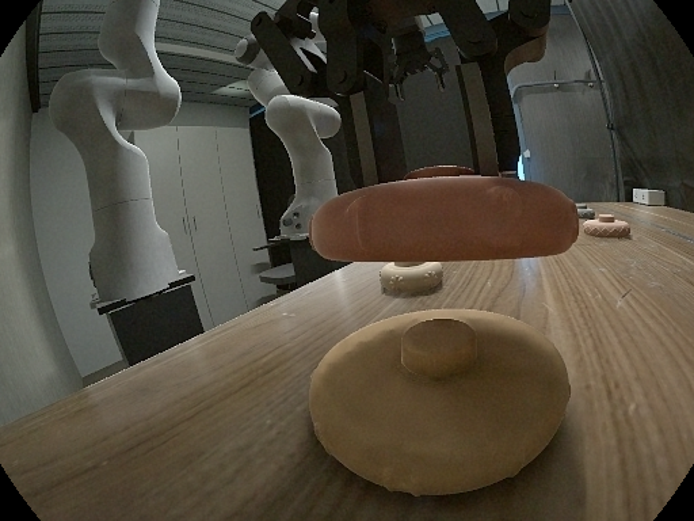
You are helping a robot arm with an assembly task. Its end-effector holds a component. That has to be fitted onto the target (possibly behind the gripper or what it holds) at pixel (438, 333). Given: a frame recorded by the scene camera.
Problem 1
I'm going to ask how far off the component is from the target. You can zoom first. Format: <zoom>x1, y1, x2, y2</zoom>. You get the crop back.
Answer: <zoom>250, 80, 670, 500</zoom>
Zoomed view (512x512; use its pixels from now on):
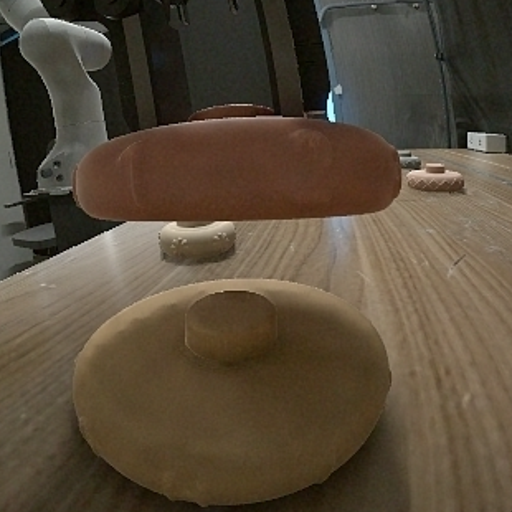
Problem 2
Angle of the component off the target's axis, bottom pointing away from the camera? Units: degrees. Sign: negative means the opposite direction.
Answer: -10
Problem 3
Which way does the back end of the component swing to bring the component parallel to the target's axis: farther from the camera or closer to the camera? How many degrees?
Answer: closer, 10°
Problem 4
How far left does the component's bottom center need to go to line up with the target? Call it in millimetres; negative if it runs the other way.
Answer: 4
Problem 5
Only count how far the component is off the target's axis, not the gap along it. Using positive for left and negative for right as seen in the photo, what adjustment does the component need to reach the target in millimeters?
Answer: +4 mm
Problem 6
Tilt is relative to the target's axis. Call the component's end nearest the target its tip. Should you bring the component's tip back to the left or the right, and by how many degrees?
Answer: The right, 3°
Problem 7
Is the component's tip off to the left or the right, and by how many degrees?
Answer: The left, 3°
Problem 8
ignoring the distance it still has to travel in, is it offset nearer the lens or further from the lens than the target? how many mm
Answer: further from the lens, 7 mm
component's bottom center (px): [238, 212]
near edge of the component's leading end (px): [246, 222]
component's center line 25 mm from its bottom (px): [233, 120]
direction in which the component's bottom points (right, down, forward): [0.04, 1.00, 0.05]
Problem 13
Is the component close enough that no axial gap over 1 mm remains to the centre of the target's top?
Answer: no
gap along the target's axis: 25 mm
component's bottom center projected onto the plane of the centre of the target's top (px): [242, 296]
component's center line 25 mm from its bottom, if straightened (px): [228, 119]
